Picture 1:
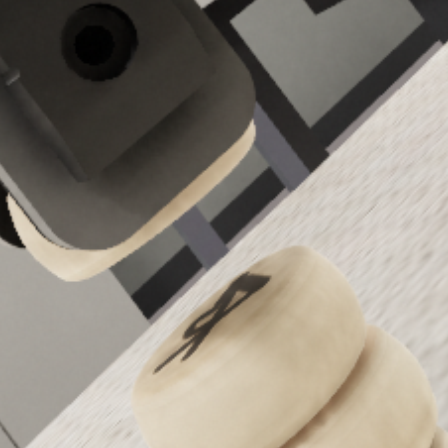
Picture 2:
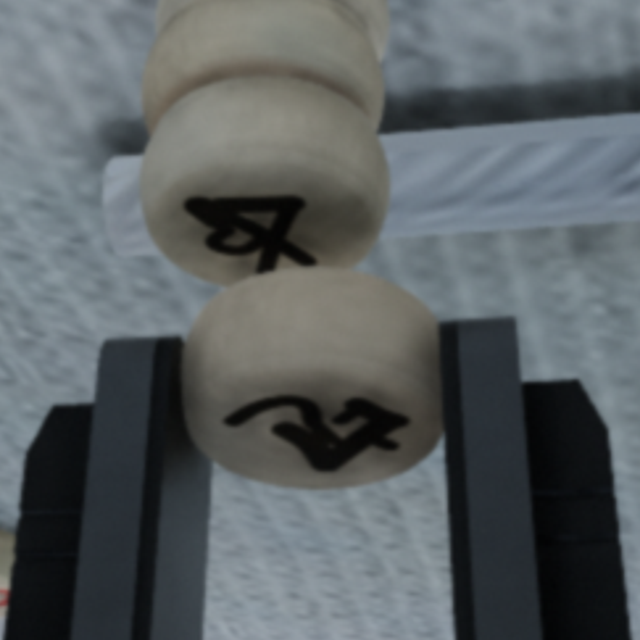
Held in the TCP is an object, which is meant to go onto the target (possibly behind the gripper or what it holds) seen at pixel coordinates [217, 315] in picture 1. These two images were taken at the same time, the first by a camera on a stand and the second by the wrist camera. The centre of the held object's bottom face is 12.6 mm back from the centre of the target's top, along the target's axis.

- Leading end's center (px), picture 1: (166, 208)
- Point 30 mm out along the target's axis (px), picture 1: (44, 83)
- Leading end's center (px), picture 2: (316, 332)
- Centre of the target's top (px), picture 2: (262, 233)
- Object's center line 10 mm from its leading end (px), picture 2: (314, 424)
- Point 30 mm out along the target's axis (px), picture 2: (247, 505)
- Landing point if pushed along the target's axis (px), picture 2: (319, 224)
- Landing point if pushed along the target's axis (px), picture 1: (241, 309)
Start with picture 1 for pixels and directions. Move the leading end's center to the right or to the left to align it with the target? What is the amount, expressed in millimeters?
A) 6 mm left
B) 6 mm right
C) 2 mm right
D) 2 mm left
D
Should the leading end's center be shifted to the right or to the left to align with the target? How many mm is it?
2 mm left
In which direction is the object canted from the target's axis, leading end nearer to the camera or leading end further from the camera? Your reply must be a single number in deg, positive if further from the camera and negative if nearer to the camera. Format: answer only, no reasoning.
0
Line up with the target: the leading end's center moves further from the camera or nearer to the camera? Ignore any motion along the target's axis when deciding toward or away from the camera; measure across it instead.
Further
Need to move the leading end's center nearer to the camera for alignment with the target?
No
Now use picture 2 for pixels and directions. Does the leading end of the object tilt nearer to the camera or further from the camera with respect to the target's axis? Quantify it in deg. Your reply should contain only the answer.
1° further
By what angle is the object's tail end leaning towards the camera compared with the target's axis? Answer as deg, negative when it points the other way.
+1
